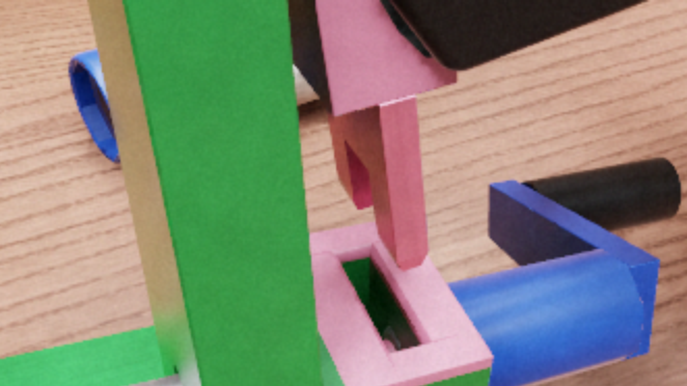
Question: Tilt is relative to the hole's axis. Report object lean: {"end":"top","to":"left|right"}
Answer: {"end":"top","to":"left"}
